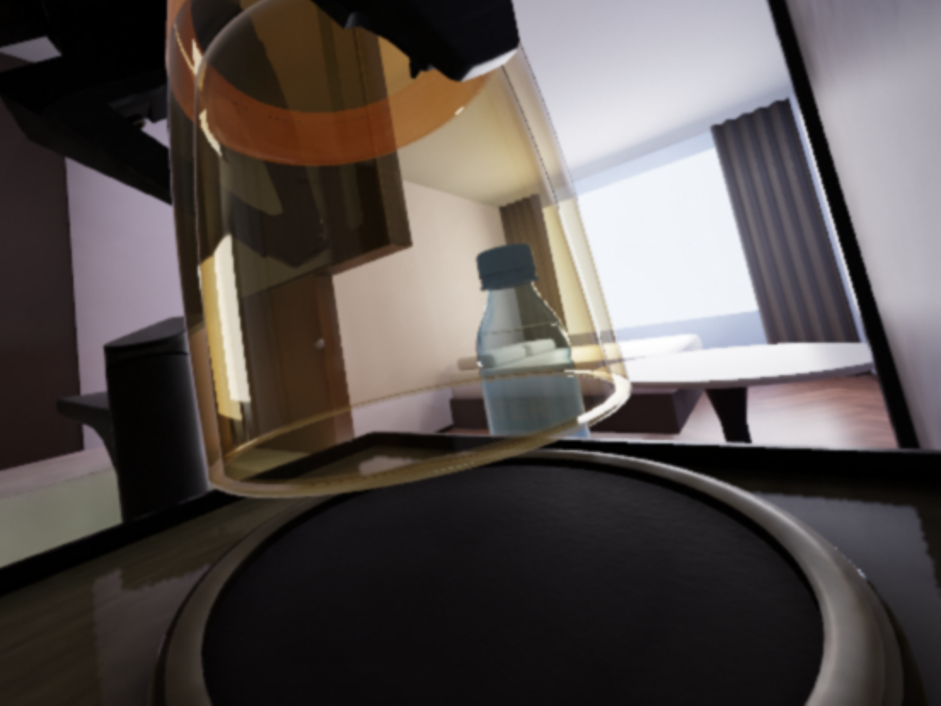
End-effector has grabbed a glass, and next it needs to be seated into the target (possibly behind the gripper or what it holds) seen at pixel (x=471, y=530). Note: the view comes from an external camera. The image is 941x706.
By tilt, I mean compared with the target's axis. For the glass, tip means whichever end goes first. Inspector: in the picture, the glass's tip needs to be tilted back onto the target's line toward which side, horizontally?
Left
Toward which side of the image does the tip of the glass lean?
Right
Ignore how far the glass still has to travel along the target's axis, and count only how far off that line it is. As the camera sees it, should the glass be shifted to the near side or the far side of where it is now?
the near side
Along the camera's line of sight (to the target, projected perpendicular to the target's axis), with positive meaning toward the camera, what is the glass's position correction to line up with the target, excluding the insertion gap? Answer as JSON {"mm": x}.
{"mm": 5.0}
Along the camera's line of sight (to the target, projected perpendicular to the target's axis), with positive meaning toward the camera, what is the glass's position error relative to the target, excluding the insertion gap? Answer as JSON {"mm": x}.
{"mm": -5.0}
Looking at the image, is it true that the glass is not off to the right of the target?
Yes
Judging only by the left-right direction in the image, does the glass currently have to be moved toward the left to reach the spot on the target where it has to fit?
No
